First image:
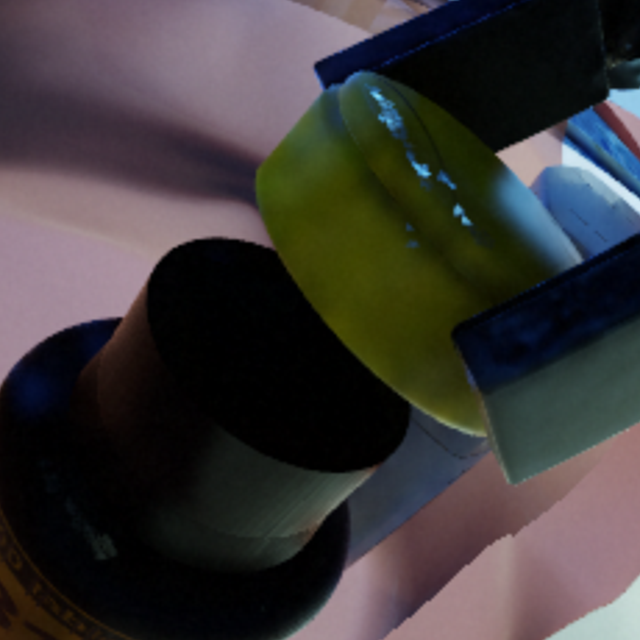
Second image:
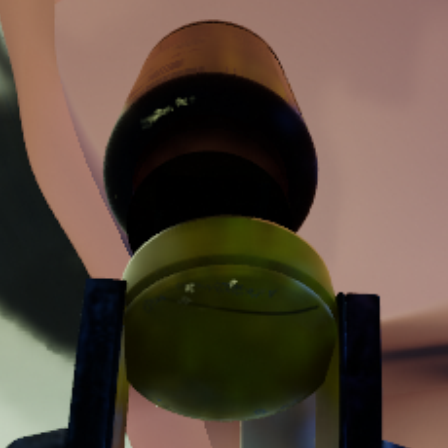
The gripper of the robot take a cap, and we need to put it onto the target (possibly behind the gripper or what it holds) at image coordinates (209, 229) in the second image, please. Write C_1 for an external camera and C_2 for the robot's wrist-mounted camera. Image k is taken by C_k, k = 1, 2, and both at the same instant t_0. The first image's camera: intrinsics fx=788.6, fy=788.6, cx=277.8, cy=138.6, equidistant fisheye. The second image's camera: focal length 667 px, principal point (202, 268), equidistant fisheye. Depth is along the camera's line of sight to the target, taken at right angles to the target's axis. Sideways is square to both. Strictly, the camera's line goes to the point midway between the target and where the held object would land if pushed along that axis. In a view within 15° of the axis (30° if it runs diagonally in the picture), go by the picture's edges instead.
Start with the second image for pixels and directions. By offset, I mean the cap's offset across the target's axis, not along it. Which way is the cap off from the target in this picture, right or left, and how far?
Right, 3.3 mm

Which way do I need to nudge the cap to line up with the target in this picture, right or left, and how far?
Left, 3.3 mm

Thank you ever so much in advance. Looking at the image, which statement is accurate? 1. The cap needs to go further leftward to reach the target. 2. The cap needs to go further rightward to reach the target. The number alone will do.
1

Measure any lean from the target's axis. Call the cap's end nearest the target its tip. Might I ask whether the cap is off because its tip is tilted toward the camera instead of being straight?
Yes

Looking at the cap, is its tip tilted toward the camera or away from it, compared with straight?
toward

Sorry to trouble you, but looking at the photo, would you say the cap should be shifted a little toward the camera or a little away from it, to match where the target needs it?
toward

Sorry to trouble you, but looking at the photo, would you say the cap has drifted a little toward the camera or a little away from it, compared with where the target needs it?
away
